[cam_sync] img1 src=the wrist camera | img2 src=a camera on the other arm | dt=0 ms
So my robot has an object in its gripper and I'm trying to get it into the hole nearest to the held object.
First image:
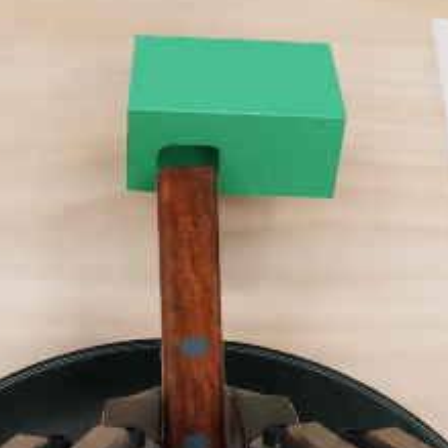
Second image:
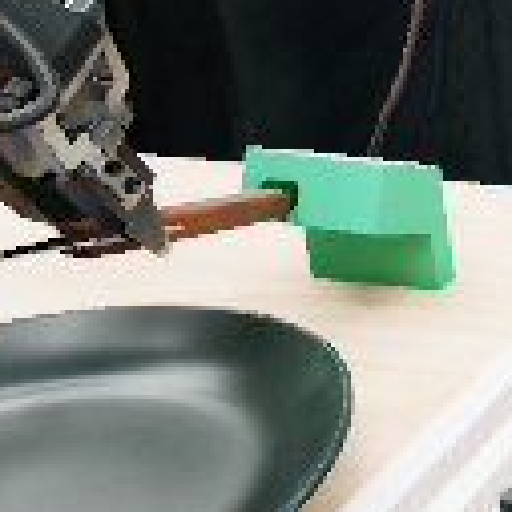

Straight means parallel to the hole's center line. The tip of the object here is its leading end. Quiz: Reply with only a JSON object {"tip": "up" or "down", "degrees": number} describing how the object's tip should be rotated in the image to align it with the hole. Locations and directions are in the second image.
{"tip": "down", "degrees": 8.2}
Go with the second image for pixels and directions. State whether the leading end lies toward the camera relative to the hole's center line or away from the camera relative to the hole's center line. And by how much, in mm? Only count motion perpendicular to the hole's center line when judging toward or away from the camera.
Away, 0.6 mm
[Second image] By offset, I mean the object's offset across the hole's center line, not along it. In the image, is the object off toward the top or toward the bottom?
Bottom
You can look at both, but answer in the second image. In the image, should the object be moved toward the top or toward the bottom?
Top
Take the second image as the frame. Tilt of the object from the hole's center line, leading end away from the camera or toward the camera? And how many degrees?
Away, 1.2°
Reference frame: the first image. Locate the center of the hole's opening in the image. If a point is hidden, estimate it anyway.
(188, 161)
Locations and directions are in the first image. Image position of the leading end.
(186, 177)
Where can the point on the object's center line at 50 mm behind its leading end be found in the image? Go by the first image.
(191, 321)
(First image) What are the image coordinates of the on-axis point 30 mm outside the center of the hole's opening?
(187, 231)
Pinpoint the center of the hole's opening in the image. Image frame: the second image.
(278, 194)
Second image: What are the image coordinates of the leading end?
(272, 202)
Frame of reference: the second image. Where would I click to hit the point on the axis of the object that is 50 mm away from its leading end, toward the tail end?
(181, 220)
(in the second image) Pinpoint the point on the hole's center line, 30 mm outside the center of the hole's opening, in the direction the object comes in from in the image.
(225, 193)
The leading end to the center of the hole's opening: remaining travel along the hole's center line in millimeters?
2.7 mm
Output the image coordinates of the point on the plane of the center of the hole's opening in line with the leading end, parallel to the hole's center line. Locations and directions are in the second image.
(276, 202)
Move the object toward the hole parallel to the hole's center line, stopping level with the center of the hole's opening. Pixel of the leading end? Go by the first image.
(186, 171)
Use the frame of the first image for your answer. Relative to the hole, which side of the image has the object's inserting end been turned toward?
Left
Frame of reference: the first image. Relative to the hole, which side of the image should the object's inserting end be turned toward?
Right
